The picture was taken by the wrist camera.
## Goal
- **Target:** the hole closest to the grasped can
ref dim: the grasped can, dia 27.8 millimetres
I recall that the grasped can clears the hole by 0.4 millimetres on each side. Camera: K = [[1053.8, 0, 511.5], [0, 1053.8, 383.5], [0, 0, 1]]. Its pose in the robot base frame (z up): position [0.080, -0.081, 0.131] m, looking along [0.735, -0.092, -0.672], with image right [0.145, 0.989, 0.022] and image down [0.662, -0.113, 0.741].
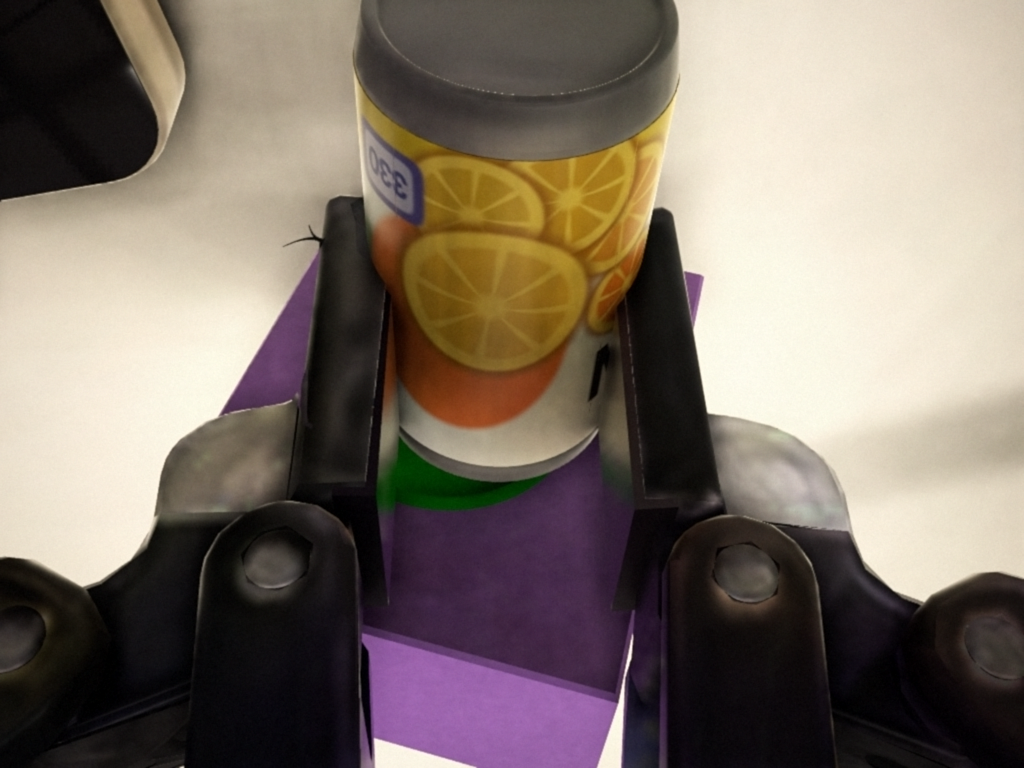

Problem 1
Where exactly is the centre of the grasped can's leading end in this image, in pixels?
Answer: (496, 388)
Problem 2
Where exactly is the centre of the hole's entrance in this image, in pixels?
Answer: (448, 405)
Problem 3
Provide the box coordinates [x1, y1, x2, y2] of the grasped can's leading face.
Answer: [382, 304, 608, 484]
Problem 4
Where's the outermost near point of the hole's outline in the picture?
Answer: (440, 496)
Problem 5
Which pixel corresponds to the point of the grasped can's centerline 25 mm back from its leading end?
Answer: (506, 235)
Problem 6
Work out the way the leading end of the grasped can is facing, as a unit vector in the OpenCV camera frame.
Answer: [-0.05, 0.62, 0.78]
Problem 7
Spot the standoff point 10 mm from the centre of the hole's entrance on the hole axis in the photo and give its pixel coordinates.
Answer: (450, 351)
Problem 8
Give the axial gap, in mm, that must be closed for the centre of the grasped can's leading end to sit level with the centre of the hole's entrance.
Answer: 8 mm
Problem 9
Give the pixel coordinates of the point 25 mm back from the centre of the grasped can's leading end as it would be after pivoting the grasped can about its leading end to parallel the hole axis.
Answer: (511, 224)
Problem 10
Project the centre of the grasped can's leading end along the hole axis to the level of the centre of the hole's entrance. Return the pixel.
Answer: (491, 432)
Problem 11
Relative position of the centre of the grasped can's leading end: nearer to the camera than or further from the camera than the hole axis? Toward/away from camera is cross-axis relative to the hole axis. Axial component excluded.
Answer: nearer
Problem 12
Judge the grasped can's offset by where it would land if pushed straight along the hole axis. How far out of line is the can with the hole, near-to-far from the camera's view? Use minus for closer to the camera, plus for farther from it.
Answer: -4 mm
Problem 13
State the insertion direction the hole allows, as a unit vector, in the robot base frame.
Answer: [0.98, -0.22, 0.00]
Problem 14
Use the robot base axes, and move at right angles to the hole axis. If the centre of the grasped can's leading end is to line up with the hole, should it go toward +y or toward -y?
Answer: -y
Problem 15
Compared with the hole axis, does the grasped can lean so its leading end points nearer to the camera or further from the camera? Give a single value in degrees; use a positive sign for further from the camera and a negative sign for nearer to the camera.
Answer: 4
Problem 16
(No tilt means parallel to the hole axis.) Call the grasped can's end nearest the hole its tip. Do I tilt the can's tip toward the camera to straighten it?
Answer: Yes.
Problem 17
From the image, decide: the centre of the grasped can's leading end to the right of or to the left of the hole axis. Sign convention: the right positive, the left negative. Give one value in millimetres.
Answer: 6
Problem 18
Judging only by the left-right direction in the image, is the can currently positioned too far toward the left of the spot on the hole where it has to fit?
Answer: No
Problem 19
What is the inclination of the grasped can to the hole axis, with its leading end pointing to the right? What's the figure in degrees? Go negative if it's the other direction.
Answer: 1
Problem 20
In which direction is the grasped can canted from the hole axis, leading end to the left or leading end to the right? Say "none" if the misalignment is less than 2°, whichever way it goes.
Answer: none
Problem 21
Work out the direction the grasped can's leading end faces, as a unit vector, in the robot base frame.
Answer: [0.98, -0.19, -0.07]
